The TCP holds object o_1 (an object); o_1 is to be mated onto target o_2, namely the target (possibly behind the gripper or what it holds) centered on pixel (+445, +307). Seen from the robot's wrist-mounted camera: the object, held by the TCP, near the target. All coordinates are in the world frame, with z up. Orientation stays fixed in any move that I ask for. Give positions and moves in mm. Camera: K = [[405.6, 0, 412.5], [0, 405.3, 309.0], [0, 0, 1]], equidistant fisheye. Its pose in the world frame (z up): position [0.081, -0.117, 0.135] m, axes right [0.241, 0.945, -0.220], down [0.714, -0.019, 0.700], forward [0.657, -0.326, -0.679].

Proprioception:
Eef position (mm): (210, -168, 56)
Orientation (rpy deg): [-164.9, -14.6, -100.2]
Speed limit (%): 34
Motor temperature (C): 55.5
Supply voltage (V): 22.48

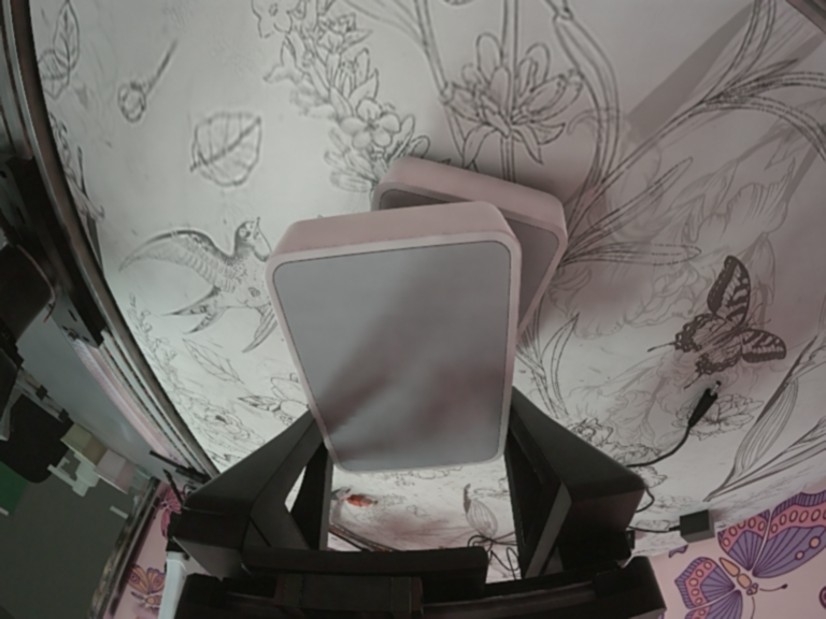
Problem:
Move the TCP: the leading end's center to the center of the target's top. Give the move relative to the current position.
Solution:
(7, 9, -24)
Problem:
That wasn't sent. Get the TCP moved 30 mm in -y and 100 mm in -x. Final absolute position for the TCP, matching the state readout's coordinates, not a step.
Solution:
(110, -198, 56)
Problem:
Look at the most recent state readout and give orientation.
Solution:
[-164.9, -14.6, -100.2]
